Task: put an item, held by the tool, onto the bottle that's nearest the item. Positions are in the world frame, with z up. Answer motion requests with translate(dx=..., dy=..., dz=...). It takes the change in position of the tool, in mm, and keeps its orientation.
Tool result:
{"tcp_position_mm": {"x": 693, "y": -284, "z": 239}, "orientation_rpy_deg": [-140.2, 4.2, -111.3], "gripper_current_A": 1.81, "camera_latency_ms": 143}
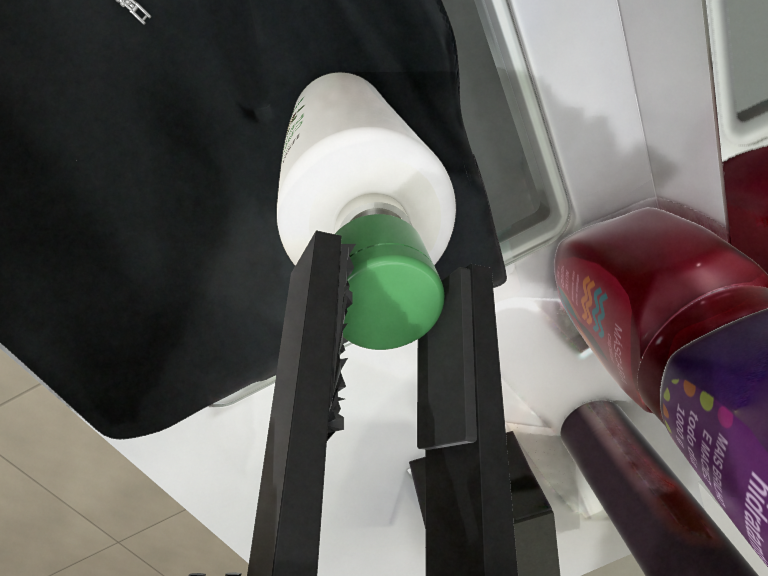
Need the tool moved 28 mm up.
translate(dx=0, dy=0, dz=28)
